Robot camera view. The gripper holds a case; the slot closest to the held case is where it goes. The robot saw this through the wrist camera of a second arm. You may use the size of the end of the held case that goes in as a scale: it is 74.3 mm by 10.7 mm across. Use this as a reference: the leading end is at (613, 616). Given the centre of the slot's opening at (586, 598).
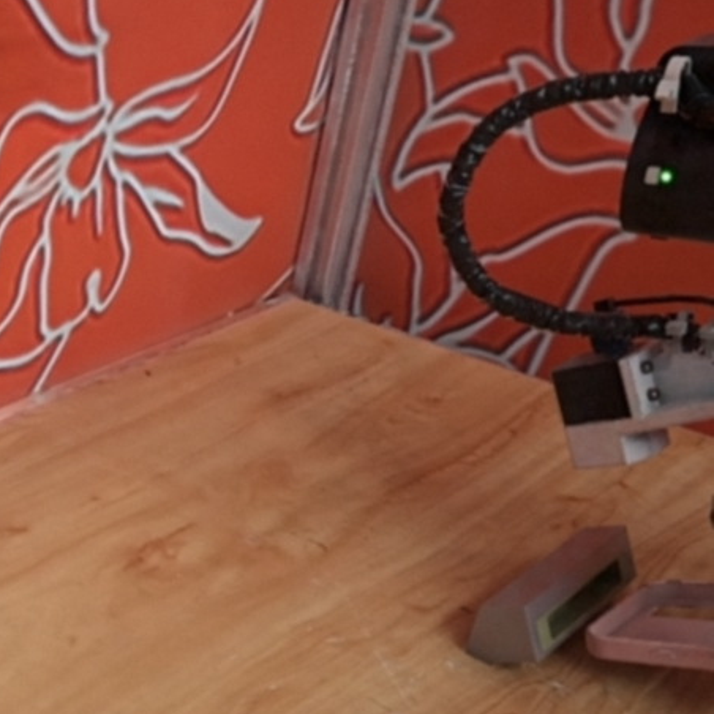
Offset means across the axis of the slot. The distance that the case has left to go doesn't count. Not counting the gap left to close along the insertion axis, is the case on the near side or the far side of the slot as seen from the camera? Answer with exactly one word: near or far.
far

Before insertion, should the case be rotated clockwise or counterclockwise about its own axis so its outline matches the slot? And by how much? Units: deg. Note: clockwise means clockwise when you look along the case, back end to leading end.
1 degree counterclockwise

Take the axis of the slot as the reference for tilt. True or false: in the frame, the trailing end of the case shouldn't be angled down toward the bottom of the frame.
True

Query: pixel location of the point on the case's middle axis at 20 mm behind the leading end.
(662, 620)

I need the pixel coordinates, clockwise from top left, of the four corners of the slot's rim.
(546, 616), (617, 557), (622, 580), (552, 641)

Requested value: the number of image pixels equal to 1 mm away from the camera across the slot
1.0

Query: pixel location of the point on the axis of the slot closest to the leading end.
(607, 597)

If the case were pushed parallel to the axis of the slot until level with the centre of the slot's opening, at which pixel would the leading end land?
(592, 616)

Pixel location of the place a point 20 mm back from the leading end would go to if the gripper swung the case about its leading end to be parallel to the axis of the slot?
(662, 615)

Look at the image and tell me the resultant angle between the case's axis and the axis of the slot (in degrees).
5
